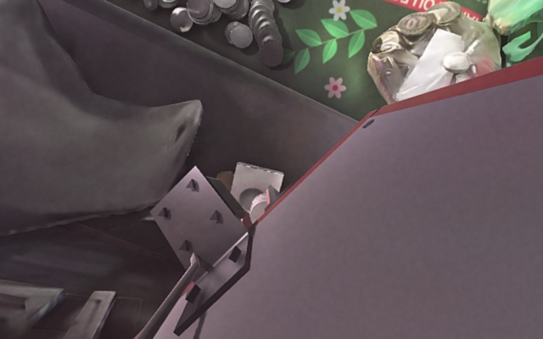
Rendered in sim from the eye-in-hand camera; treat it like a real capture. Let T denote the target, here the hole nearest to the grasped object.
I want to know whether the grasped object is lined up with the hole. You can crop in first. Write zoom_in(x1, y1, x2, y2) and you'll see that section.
zoom_in(200, 150, 310, 260)
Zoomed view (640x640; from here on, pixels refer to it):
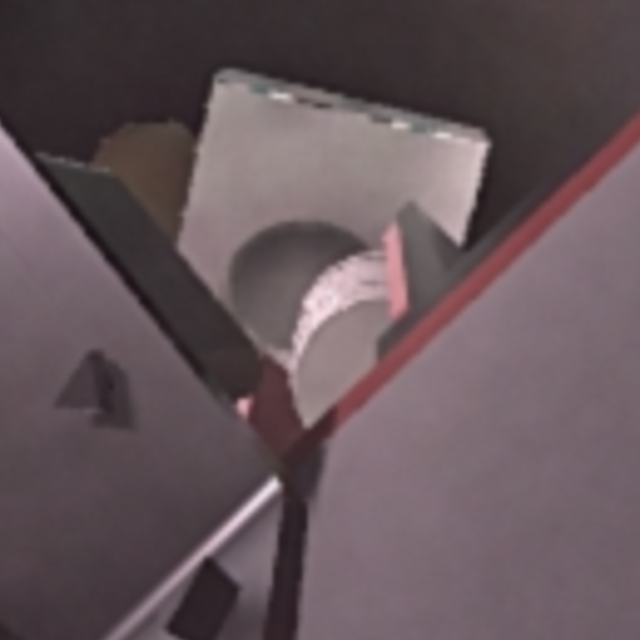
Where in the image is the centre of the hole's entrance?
(303, 300)
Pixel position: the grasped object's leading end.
(379, 330)
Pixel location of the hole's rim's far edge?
(292, 381)
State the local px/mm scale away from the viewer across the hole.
5.9
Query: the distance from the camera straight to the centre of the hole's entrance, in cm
18.2 cm
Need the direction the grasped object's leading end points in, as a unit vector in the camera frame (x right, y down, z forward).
[-0.04, -0.14, 0.99]
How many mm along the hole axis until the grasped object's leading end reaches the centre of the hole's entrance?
Can't tell exactly at this size: about 5 to 24 mm. A closer look would help.
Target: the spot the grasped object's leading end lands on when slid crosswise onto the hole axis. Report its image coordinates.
(300, 314)
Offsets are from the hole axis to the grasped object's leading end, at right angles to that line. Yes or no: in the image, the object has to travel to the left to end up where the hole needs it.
Yes
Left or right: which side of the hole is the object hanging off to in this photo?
right
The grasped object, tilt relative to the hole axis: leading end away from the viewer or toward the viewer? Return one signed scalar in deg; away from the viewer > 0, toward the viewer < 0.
0
